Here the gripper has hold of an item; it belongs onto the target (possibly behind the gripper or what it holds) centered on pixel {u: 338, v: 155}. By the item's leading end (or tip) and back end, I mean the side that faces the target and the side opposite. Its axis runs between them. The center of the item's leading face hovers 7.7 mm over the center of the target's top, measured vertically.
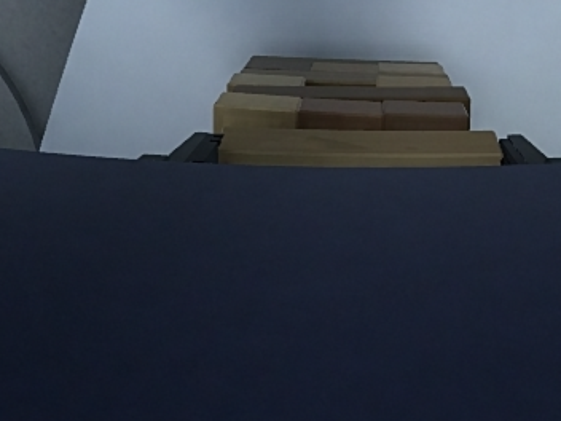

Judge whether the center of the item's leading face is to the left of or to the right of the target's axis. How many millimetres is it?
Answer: 5.1 mm right
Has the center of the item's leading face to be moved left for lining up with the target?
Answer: yes
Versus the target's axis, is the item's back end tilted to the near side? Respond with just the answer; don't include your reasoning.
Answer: no
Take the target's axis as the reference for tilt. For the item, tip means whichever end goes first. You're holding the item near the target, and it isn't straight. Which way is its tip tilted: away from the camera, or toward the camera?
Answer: toward
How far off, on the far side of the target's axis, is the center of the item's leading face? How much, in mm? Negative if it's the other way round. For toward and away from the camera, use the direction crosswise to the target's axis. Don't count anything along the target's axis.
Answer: +0.5
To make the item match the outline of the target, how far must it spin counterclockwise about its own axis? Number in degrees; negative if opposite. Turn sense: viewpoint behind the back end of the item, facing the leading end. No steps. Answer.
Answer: -1
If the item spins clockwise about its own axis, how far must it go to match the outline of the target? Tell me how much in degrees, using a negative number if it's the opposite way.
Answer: +1
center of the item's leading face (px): (358, 168)
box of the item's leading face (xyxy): [222, 125, 494, 205]
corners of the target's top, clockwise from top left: (295, 110), (384, 114), (380, 197), (294, 193)
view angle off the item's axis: 29°
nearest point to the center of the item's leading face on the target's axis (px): (337, 165)
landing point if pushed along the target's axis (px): (358, 158)
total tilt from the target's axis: 8°
